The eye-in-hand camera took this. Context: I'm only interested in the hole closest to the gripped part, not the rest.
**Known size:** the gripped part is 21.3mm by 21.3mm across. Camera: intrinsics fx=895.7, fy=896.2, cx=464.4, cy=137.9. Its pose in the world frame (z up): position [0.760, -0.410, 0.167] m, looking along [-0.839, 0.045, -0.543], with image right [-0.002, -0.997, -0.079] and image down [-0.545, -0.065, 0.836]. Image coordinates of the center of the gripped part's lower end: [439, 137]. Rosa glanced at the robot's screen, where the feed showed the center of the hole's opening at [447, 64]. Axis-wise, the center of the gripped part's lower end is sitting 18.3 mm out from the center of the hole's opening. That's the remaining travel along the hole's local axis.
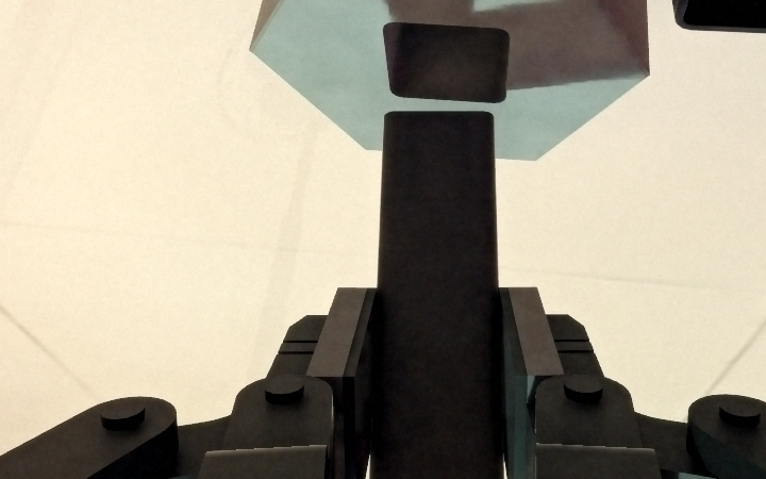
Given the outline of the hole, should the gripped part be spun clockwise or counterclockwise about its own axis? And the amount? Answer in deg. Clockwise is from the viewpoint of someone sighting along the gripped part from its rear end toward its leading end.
1° counterclockwise
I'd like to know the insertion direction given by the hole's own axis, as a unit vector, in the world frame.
[0.00, 0.00, -1.00]
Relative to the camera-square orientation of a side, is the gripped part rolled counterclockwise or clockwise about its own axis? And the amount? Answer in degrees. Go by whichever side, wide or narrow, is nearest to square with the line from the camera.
0°
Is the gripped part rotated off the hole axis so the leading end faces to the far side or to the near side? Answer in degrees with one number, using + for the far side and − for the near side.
-4
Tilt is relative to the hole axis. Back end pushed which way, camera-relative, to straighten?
Toward the camera.
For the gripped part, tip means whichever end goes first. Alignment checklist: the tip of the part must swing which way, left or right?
right
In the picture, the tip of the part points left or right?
left
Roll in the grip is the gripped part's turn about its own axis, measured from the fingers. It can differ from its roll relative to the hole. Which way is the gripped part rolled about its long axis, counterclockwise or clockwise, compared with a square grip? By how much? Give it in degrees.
0°
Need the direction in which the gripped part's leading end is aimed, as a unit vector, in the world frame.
[0.07, 0.09, -0.99]
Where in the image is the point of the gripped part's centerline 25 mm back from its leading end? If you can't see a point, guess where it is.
[438, 253]
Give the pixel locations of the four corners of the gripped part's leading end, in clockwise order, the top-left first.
[382, 110], [494, 110], [489, 161], [388, 161]
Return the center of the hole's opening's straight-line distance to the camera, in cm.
19.0 cm
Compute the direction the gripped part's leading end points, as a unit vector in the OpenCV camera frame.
[-0.01, -0.88, 0.48]
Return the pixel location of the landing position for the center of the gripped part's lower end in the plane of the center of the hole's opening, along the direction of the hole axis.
[447, 65]
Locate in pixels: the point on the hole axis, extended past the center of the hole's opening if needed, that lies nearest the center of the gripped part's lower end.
[438, 136]
